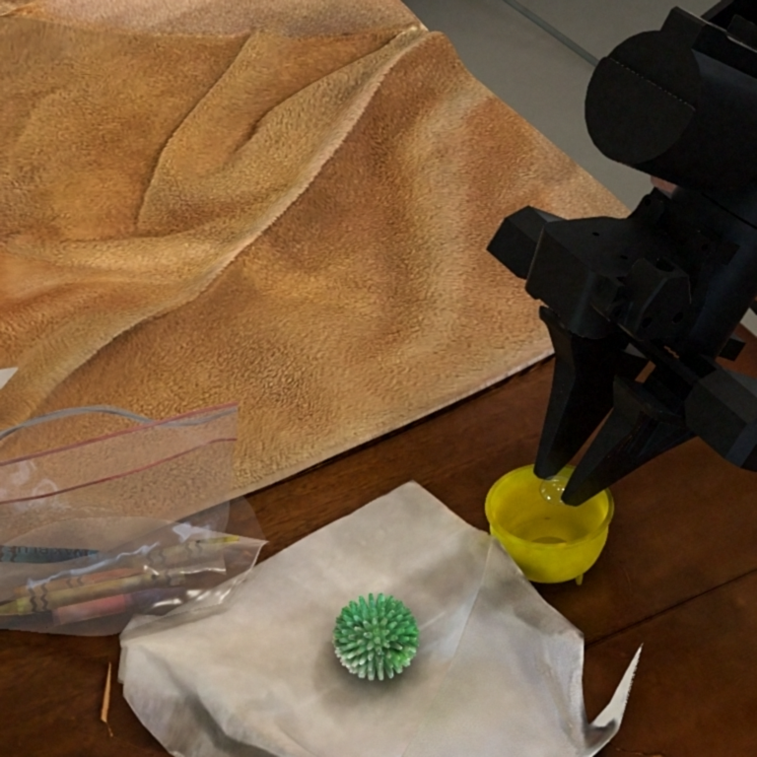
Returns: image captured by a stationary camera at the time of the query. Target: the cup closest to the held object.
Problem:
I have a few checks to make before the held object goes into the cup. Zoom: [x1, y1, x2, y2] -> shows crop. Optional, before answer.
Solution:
[430, 360, 660, 590]
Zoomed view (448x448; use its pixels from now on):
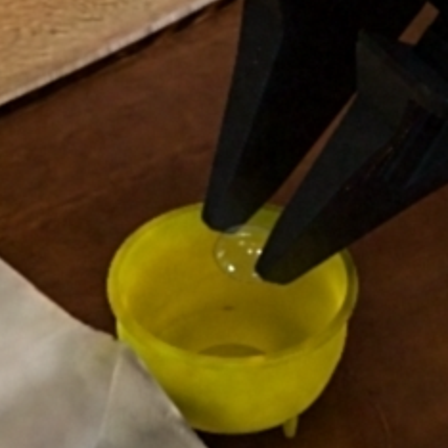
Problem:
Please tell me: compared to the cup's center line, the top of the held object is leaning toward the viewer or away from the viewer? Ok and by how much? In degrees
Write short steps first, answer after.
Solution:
Lower end at (249, 264)
10 mm back along its center line: (254, 230)
If it were straight, that would be at (249, 233)
The difference has a component of 3.2 px away from the viewer
At about 2.8 px/mm, that's 3.2 / 2.8 = 1.1 mm
Its top leans asin(1.1 / 10) = 6° that way, so its lower end points toward the viewer
Answer: away, 6°
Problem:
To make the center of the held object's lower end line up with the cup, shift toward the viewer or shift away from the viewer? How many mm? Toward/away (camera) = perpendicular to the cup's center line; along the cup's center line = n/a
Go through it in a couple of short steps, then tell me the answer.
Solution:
Lower end at (249, 264), cup at (232, 279)
Gap along the axis ≈ 3.7 mm
Pushed straight in, it lands at (249, 275)
Its miss has a component of 3.7 px away from the viewer
Scale that way ≈ 2.81 px/mm
Offset = 3.7 / 2.81 = 1.3 mm
Answer: toward, 1.3 mm
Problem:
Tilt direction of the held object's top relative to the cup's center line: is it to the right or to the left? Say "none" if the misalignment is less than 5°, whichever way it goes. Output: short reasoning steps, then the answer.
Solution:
Lower end at (249, 264)
10 mm back along its center line: (254, 230)
If it were straight, that would be at (249, 233)
The difference has a component of 5.3 px to the right
At about 4.2 px/mm, that's 5.3 / 4.2 = 1.3 mm
Its top leans asin(1.3 / 10) = 7° that way, so its lower end points to the left
Answer: right
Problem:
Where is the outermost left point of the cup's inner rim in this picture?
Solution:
(118, 280)
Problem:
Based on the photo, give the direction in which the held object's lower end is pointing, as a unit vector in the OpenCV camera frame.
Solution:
[-0.08, 0.84, 0.54]
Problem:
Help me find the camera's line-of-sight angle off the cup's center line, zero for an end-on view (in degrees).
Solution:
47°
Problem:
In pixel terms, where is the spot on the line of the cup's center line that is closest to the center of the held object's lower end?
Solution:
(232, 268)
